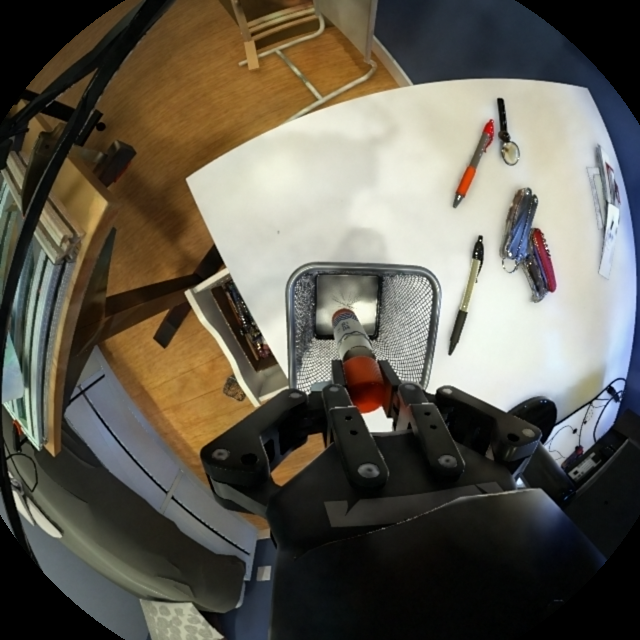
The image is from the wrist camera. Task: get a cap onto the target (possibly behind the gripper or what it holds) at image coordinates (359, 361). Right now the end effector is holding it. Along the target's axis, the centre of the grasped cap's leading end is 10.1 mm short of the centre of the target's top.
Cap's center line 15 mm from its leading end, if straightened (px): (363,384)
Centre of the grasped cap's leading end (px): (359,373)
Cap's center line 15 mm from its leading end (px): (362,388)
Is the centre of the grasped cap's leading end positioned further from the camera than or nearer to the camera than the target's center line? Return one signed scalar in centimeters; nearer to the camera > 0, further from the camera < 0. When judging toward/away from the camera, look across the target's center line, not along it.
-0.30
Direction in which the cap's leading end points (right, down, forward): [-0.01, -0.44, 0.90]
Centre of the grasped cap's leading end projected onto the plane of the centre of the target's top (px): (357,366)
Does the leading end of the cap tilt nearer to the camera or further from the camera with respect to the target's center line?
Nearer
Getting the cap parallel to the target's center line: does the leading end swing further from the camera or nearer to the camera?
Further
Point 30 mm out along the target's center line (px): (366,383)
